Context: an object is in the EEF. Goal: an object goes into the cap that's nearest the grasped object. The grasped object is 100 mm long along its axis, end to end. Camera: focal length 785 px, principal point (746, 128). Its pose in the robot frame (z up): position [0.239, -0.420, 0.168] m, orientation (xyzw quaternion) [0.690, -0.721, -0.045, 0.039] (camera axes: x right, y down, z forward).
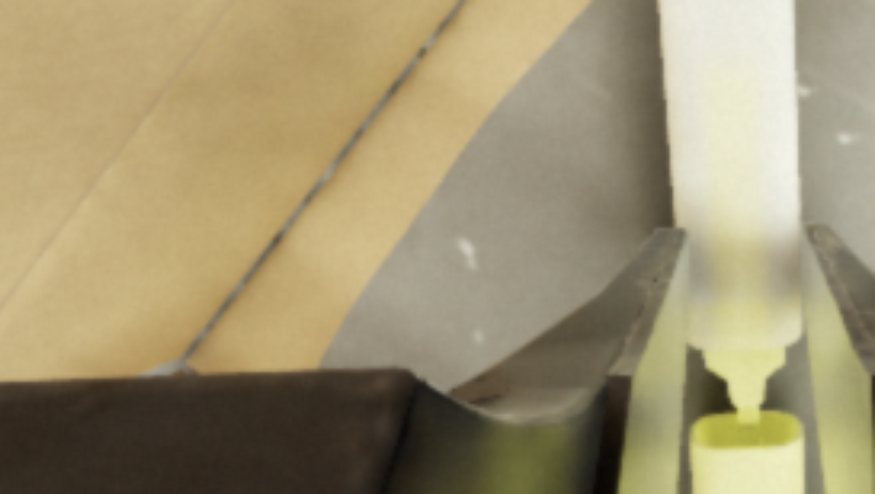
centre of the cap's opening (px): (746, 429)
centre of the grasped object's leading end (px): (748, 420)
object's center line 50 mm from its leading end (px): (737, 205)
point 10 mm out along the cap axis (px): (744, 384)
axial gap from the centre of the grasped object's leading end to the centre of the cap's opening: 2.0 mm
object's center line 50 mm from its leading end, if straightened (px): (737, 187)
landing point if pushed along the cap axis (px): (748, 429)
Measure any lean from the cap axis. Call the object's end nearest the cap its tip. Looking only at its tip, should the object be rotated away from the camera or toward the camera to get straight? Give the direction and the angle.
Toward the camera, 13°
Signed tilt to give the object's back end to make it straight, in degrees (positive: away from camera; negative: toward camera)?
+13°
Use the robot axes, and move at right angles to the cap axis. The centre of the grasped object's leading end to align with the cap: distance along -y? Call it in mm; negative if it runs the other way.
-0.5
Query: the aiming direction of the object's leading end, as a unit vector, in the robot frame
[-0.98, 0.00, -0.22]
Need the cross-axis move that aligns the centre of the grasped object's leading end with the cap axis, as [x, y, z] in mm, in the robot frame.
[0.0, 0.5, 0.1]
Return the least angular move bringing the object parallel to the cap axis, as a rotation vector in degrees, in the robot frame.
[0, 13, 0]
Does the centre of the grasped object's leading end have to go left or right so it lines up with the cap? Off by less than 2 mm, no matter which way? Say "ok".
ok
